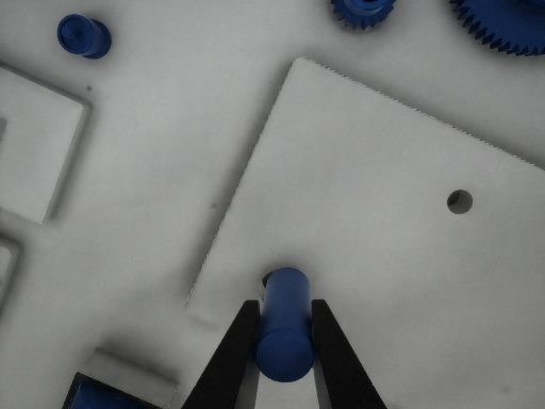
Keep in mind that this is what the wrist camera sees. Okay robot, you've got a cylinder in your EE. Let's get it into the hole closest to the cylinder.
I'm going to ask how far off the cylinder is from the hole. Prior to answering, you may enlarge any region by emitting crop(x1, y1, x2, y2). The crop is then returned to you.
crop(240, 230, 380, 370)
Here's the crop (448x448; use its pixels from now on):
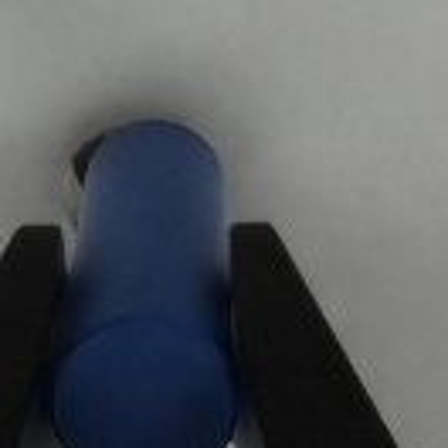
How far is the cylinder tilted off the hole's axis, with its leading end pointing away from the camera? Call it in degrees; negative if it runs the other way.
+1
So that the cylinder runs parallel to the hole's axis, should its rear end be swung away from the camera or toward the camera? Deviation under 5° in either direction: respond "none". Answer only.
none
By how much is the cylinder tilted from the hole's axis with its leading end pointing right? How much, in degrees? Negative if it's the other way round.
0
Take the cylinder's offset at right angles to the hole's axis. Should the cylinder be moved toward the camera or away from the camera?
away from the camera
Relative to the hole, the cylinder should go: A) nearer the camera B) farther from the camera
B
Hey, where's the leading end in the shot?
[155, 184]
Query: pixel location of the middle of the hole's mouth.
[132, 194]
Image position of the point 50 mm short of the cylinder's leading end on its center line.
[144, 402]
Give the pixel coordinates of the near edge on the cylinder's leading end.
[159, 117]
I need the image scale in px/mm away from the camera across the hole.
7.9
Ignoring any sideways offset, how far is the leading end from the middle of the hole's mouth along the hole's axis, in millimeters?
5.6 mm
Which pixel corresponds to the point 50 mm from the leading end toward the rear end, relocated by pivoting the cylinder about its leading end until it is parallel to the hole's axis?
[146, 408]
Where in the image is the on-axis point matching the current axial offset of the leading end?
[131, 212]
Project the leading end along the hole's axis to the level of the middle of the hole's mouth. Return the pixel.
[155, 166]
